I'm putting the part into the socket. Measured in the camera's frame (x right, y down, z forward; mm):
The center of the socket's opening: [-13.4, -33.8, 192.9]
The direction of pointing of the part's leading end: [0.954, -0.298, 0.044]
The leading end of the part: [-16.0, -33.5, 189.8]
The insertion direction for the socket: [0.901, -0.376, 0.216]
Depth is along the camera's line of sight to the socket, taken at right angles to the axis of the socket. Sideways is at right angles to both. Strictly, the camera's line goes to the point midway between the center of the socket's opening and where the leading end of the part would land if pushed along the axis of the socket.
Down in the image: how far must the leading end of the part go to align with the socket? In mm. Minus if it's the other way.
1.2
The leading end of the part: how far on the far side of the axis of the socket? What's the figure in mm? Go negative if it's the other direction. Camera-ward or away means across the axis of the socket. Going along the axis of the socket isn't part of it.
-2.3
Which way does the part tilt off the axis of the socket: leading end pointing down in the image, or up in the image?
Down
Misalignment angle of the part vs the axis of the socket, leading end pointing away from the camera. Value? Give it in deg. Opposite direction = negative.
-11
